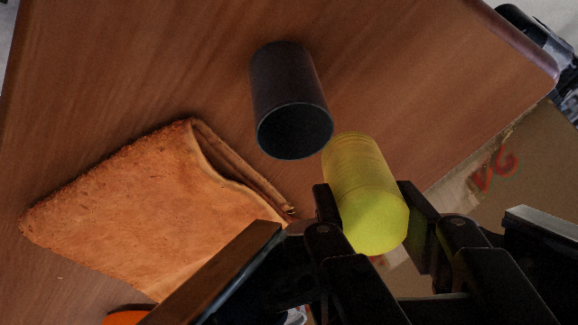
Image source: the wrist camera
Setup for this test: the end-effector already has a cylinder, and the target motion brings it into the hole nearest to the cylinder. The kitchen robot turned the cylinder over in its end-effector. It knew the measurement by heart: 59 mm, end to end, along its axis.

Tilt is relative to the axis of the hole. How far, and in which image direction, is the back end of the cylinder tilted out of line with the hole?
2.3° to the left
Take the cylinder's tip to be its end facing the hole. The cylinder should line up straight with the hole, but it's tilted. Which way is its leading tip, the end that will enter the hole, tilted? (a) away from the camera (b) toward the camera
a
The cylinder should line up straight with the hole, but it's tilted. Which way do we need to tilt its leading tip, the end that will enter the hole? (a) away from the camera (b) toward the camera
b
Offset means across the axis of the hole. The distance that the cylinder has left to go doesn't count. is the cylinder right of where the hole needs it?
yes
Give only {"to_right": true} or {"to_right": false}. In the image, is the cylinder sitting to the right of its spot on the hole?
{"to_right": true}
